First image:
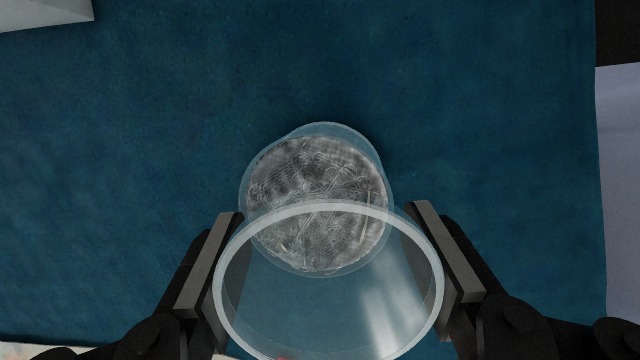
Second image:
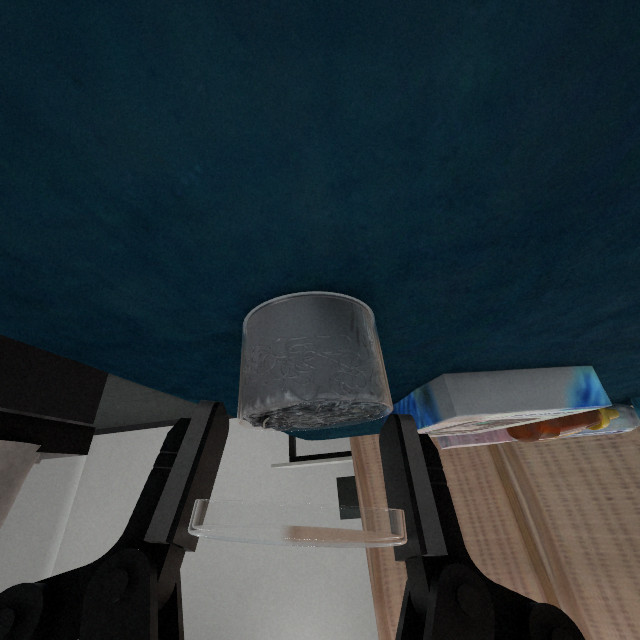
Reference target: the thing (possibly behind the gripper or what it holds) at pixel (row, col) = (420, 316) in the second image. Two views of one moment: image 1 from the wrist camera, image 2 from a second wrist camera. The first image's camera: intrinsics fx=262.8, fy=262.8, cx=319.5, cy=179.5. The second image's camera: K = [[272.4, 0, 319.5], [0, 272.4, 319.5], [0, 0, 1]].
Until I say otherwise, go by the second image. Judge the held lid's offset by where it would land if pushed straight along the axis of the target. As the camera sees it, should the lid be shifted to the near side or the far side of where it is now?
the far side
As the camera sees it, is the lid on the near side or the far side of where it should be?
the near side
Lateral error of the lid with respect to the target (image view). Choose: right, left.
Left
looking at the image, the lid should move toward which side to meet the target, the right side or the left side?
the right side
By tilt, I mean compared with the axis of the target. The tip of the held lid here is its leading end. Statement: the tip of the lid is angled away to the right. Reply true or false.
true
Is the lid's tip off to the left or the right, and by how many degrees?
The right, 7°
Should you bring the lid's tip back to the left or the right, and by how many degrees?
The left, 7°
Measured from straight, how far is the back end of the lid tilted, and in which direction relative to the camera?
6°, toward the camera
